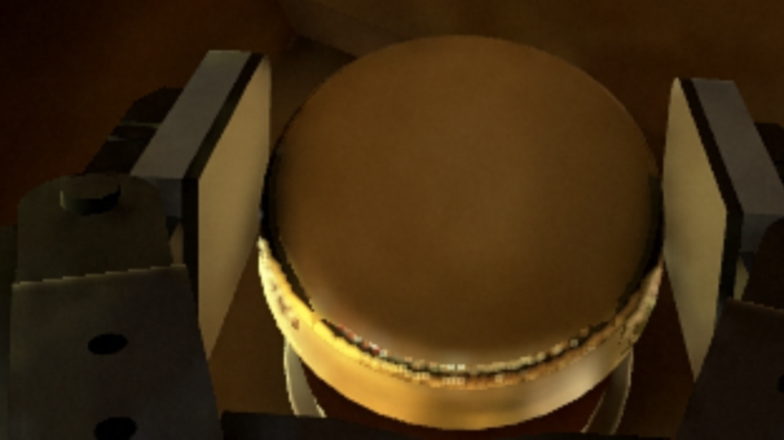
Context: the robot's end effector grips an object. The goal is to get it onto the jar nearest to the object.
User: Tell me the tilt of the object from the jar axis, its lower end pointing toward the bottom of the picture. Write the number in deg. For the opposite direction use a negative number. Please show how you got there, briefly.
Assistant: Lower end at [461, 233]
10 mm back along its center line: [463, 189]
If it were straight, that would be at [461, 209]
The difference has a component of 21.6 px toward the top of the picture
At about 8.08 px/mm, that's 21.6 / 8.08 = 2.7 mm
Its tail end leans asin(2.7 / 10) = 16° that way, so its lower end points toward the bottom of the picture
So: 16
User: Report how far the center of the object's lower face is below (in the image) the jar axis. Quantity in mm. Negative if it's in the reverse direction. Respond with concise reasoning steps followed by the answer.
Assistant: Lower end at [461, 233], jar at [458, 305]
Gap along the axis ≈ 9.7 mm
Pushed straight on, it lands at [461, 253]
Its miss has a component of 52.3 px toward the top of the picture
Scale that way ≈ 7.63 px/mm
Offset = 52.3 / 7.63 = 6.9 mm
So: -6.9
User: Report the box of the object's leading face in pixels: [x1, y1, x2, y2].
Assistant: [258, 73, 661, 432]
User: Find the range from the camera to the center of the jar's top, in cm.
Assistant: 17.6 cm
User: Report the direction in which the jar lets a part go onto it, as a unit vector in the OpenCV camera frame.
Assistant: [-0.01, 0.51, 0.86]
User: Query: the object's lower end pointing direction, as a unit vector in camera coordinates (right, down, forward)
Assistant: [-0.04, 0.72, 0.69]
